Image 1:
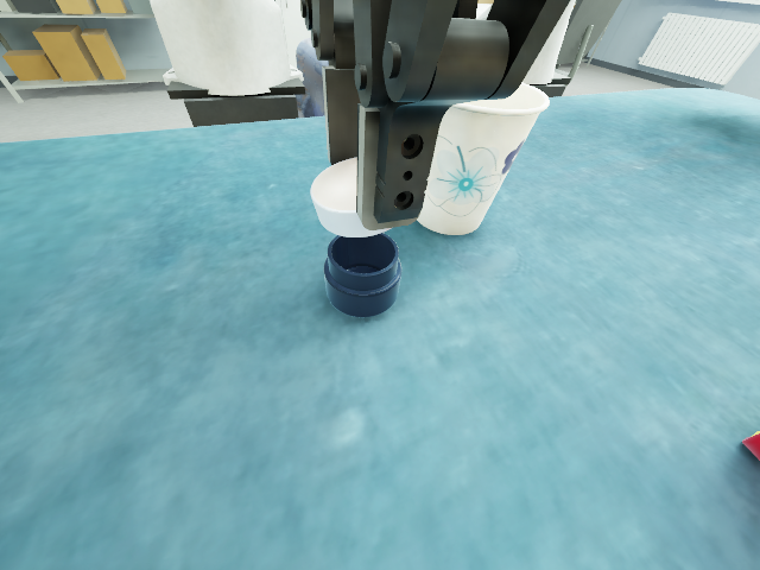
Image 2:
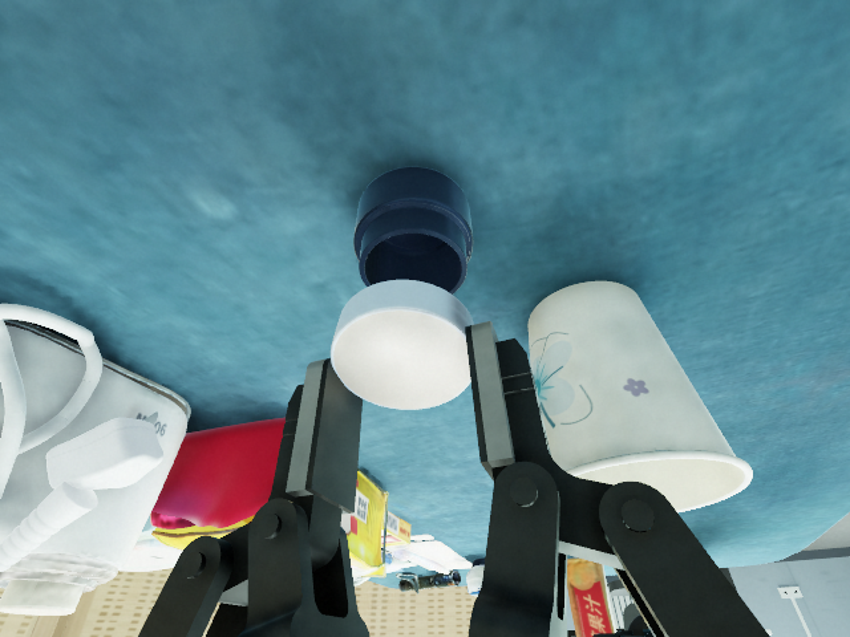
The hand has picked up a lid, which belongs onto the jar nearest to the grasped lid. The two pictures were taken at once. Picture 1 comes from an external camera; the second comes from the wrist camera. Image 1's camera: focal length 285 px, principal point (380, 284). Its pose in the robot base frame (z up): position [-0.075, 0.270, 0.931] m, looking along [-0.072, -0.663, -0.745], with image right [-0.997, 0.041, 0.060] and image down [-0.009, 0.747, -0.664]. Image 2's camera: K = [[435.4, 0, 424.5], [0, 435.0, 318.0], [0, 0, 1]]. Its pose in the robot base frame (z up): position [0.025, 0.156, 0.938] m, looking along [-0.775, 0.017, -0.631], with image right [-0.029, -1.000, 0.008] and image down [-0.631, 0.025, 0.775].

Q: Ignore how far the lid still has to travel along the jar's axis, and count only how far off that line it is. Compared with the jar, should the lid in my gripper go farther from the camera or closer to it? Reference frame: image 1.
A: It should go farther from the camera.
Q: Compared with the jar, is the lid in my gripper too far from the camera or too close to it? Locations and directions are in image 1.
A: It's too close to the camera.
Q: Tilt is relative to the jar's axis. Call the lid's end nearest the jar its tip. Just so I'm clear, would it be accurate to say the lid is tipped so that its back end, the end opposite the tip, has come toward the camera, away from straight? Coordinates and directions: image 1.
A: Yes
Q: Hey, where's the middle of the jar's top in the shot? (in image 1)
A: (363, 250)
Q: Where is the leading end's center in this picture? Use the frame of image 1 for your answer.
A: (364, 206)
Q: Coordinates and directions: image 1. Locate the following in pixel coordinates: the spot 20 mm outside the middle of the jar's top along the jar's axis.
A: (364, 216)
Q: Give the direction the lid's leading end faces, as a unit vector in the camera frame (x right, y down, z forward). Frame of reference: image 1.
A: [0.12, 0.62, 0.77]
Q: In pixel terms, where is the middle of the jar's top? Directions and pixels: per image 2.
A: (413, 271)
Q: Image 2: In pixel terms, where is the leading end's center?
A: (406, 335)
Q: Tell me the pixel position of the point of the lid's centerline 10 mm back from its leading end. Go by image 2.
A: (404, 359)
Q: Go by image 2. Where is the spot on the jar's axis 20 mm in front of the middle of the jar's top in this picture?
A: (412, 317)
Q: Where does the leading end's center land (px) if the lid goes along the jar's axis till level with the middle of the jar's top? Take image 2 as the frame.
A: (408, 271)
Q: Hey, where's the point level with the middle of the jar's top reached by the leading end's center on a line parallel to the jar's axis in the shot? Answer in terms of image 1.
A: (363, 252)
